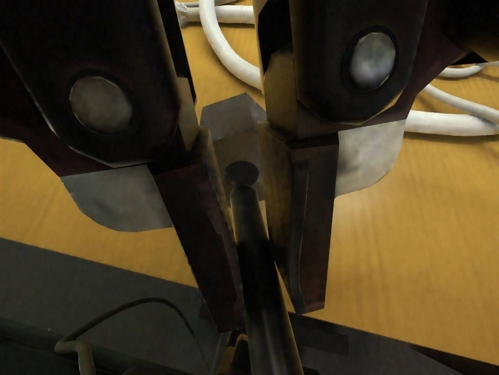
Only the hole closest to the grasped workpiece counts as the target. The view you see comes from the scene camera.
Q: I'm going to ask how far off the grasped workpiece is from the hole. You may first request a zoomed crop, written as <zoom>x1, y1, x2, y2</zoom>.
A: <zoom>180, 140, 310, 270</zoom>
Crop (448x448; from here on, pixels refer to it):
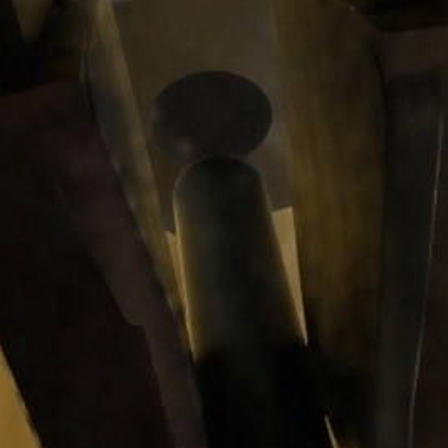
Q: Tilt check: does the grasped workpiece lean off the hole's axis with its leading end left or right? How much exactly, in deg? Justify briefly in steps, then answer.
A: Leading end at (215, 176)
20 mm back along its center line: (245, 332)
If it were straight, that would be at (232, 333)
The difference has a component of 13.2 px right
At about 11.19 px/mm, that's 13.2 / 11.19 = 1.2 mm
Its back end leans asin(1.2 / 20) = 3° that way, so its leading end points left
Answer: left, 3°
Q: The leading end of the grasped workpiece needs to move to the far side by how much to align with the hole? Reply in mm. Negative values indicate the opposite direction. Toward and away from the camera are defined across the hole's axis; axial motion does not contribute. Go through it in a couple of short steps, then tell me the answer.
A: Leading end at (215, 176), hole at (211, 121)
Gap along the axis ≈ 8.7 mm
Pushed straight in, it lands at (210, 125)
Its miss has a component of 4.2 px to the far side
Scale that way ≈ 6.46 px/mm
Offset = 4.2 / 6.46 = 0.7 mm
Answer: -0.7
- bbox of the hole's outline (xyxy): [149, 70, 271, 165]
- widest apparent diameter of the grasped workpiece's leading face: 83 px
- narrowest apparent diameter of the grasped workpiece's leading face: 59 px
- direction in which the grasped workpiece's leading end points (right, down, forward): [-0.16, -0.68, 0.71]
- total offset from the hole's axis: 0.7 mm
